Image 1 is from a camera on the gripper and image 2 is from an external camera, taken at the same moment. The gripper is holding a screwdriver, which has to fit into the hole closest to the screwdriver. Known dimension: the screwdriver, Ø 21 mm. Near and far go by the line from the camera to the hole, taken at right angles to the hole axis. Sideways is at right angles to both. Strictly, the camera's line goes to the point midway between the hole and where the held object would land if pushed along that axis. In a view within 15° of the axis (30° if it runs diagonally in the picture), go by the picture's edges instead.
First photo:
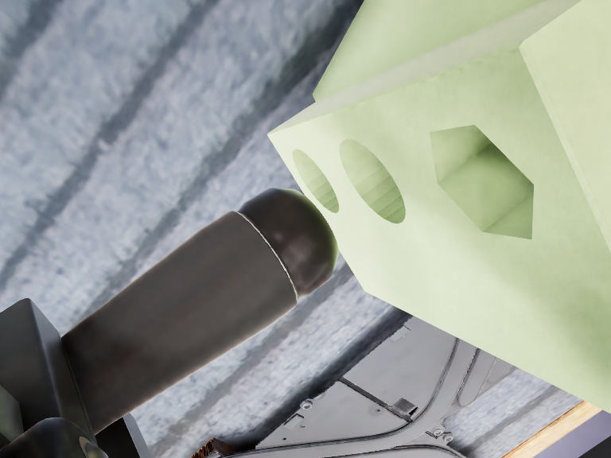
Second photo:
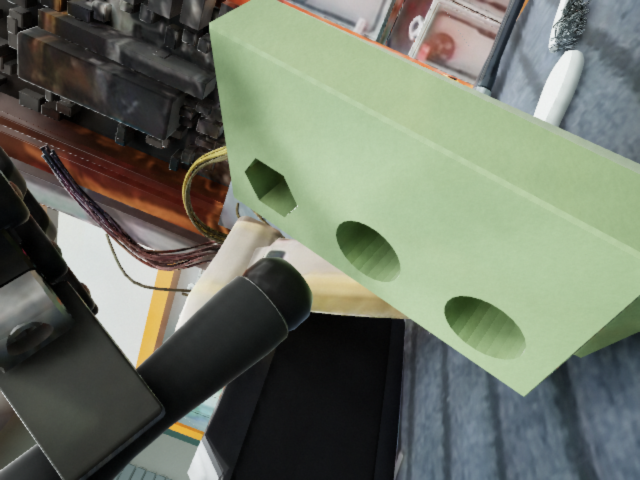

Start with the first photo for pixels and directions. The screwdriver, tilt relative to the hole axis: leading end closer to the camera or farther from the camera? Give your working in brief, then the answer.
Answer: Leading end at (317, 220)
30 mm back along its center line: (182, 313)
If it were straight, that would be at (185, 315)
The difference has a component of 1.7 px closer to the camera
At about 0.49 px/mm, that's 1.7 / 0.49 = 3.5 mm
Its back end leans asin(3.5 / 30) = 7° that way, so its leading end points farther from the camera
=> Farther
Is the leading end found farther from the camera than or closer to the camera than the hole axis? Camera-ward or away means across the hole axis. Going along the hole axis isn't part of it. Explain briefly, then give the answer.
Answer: The first photo: leading end at (317, 220), hole at (370, 182)
The second photo: leading end at (297, 276), hole at (367, 252)
Let g be the gap along the axis, d the offset away from the first photo's camera, and s the offset downward in the first photo
s ≈ 0.0 mm
In the first photo it looks 12.4 mm out along the axis: 0.93 g + 0.36 d = 12.4
In the second photo it looks -9.7 mm across the axis (right is positive): 0.84 d - 0.54 s = -9.7
Solving: g = 17.8 mm, d = -11.5 mm
=> Closer
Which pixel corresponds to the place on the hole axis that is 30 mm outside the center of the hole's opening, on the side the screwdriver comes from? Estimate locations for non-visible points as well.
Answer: (260, 261)
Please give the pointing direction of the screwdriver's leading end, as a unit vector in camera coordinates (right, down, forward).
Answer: [0.78, -0.54, 0.32]
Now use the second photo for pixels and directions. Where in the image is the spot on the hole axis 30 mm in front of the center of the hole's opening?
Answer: (299, 325)
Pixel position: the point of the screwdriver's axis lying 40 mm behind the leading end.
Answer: (179, 375)
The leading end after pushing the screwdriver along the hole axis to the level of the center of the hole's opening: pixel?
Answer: (335, 238)
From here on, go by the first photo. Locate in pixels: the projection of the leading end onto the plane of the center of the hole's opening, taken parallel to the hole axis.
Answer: (388, 169)
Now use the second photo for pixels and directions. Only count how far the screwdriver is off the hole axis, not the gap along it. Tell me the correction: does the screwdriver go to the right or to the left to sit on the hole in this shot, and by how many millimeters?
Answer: To the right, 9.4 millimeters
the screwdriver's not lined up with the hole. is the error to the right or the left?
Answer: to the left
